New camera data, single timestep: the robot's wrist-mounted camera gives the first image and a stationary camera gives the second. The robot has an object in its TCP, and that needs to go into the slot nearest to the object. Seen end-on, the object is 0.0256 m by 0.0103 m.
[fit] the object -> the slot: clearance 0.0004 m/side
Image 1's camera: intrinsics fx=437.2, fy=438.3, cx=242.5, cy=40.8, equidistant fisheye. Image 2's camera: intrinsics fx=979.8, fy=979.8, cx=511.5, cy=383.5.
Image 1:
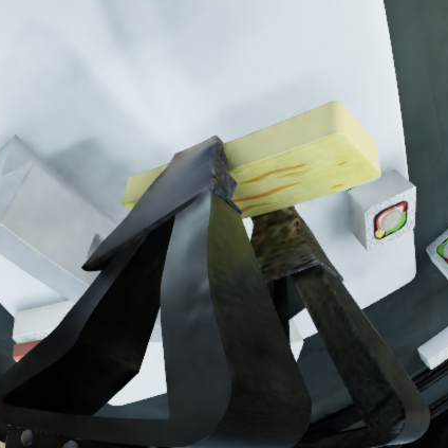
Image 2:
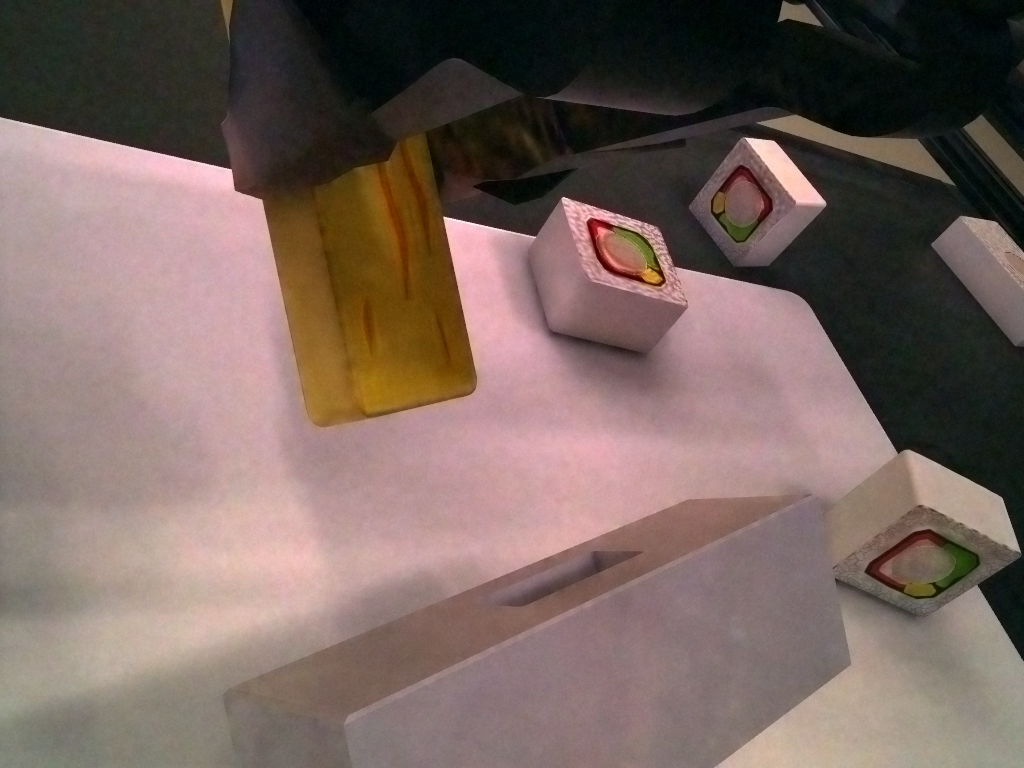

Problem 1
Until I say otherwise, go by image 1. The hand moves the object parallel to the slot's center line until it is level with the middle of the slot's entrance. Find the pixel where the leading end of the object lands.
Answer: x=100, y=219
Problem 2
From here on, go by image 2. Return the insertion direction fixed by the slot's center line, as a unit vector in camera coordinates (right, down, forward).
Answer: [0.20, 0.98, 0.02]
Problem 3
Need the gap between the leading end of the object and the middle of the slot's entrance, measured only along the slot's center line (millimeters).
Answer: 28.2
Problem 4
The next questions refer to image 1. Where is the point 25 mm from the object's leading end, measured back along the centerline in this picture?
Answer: x=206, y=191
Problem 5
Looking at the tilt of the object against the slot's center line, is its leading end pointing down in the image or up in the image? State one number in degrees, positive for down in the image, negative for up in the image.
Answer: 0
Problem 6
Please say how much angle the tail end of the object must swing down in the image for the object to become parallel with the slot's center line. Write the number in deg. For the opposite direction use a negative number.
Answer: 0
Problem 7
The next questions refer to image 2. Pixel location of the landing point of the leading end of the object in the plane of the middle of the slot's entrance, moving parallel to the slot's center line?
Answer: x=439, y=602
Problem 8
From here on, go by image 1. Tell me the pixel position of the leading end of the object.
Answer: x=150, y=207
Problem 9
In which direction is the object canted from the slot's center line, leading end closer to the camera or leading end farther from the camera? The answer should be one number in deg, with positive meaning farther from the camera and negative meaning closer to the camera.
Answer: -1
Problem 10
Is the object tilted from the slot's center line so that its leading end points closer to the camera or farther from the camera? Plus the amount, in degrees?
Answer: 1 degree closer
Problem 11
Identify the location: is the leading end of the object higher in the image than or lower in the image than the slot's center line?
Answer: higher
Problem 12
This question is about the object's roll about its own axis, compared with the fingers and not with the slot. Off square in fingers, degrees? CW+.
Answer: -6°
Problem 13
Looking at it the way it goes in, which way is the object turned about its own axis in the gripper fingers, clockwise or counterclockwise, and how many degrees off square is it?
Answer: 6° counterclockwise
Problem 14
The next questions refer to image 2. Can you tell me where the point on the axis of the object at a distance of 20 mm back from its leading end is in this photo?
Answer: x=370, y=274
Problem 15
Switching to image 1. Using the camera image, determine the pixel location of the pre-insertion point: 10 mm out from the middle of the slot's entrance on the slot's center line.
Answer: x=133, y=260
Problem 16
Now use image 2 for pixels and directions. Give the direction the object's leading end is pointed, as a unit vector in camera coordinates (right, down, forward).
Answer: [0.20, 0.98, 0.01]
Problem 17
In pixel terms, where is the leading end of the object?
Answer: x=399, y=411
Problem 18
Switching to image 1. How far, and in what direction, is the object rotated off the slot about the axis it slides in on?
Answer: 10 degrees counterclockwise
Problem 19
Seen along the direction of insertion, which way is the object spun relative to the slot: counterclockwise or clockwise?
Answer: It's spun counterclockwise.
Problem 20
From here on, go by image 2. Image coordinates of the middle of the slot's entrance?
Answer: x=560, y=576
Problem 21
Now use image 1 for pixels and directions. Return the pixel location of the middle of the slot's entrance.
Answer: x=116, y=262
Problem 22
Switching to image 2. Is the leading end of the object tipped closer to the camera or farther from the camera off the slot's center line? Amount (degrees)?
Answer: 1 degree closer
